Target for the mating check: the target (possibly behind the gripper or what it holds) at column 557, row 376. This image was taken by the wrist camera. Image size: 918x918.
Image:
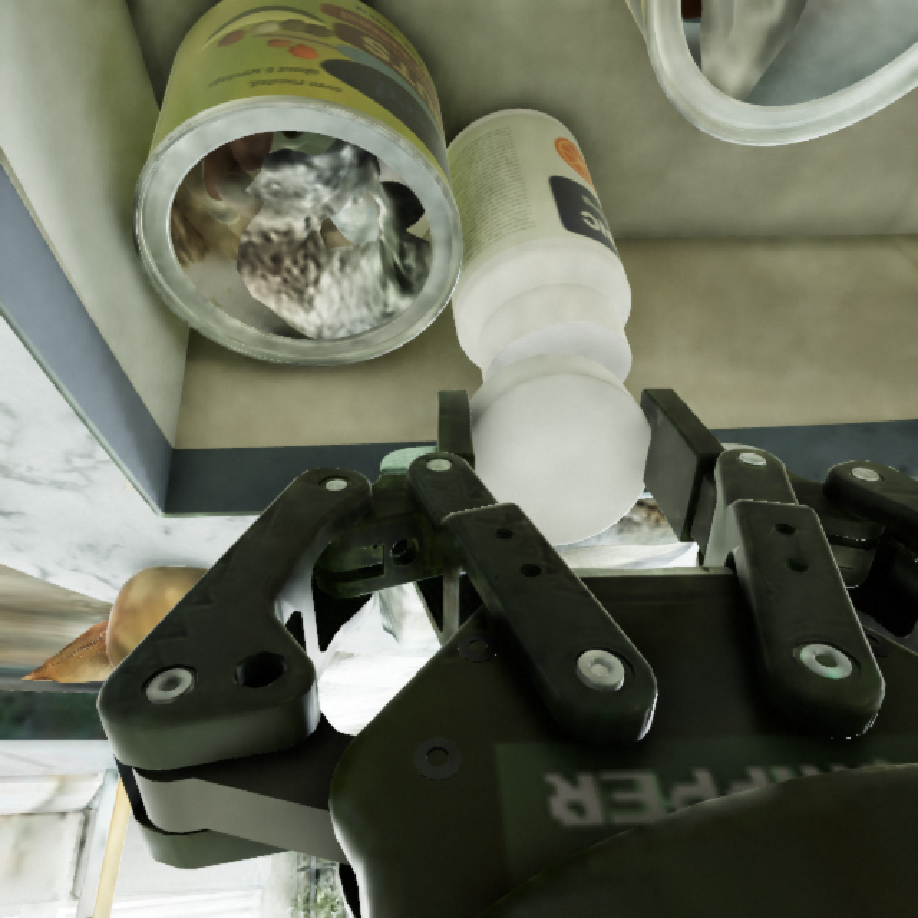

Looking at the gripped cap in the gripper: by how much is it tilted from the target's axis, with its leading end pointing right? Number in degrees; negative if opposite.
-4
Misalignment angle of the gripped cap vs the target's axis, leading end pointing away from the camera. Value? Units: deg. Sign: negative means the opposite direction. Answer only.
29
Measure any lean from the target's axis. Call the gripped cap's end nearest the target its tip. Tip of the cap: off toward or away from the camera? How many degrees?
Away, 29°
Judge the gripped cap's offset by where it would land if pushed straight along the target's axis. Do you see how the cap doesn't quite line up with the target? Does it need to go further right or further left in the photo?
It needs to go further right.
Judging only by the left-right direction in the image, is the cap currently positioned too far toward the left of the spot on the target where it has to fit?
Yes
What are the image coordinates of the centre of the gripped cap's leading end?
(547, 439)
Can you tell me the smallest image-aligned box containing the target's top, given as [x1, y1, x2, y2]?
[484, 323, 632, 420]
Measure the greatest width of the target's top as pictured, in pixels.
152 px
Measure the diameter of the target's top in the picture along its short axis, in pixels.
93 px
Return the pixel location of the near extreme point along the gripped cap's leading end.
(522, 357)
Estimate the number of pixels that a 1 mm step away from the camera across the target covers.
2.3
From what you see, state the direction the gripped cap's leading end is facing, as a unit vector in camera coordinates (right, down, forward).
[-0.05, -0.45, 0.89]
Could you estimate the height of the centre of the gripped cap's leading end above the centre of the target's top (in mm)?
19.6 mm
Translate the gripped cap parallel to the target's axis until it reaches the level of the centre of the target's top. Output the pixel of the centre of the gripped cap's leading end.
(534, 382)
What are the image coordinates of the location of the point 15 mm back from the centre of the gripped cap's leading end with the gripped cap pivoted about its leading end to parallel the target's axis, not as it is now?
(558, 487)
